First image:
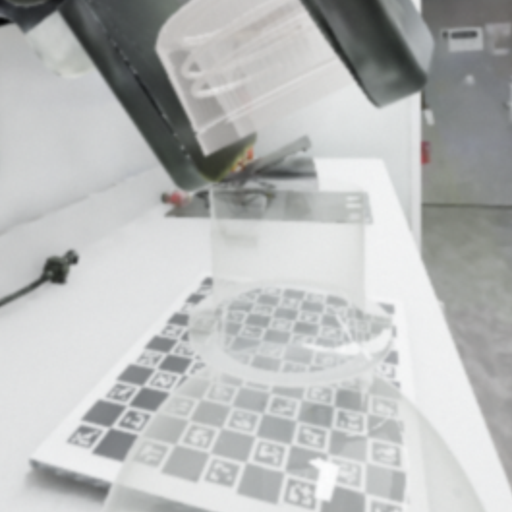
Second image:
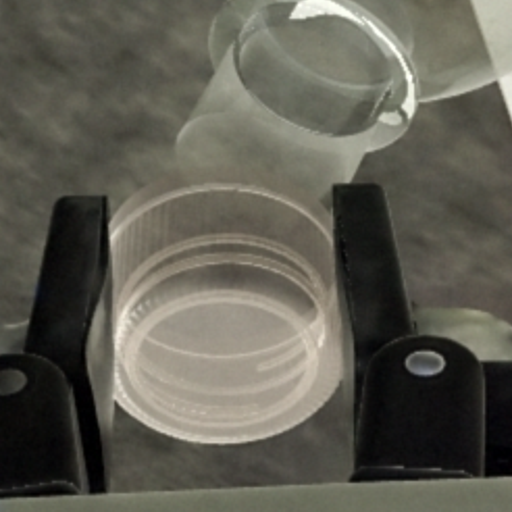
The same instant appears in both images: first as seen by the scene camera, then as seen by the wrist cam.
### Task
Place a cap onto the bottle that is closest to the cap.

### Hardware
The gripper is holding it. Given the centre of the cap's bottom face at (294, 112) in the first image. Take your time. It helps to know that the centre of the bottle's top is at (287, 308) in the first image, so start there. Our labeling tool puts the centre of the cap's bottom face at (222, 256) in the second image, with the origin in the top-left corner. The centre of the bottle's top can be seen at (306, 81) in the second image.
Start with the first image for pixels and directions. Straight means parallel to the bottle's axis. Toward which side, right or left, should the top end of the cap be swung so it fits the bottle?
right
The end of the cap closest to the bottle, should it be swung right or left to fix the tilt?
It should be swung left.
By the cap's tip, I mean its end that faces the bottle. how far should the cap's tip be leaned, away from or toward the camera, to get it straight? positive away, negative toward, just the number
+3.2°
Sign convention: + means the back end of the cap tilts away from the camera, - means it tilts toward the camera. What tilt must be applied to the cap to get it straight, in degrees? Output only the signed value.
-3.2
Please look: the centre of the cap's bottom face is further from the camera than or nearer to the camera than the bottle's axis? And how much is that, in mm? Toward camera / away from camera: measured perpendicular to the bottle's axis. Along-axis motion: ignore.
2.9 mm further
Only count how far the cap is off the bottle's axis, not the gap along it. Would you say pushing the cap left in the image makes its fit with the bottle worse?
No
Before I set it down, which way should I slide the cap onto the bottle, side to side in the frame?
Left
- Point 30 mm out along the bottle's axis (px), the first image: (284, 115)
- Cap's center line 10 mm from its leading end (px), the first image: (265, 55)
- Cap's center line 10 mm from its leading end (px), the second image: (222, 311)
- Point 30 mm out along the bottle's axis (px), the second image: (222, 238)
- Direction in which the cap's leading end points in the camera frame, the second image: [-0.04, -0.63, 0.77]
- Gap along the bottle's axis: 30.4 mm
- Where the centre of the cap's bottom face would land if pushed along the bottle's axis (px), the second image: (306, 97)
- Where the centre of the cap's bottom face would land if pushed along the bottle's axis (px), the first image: (297, 300)
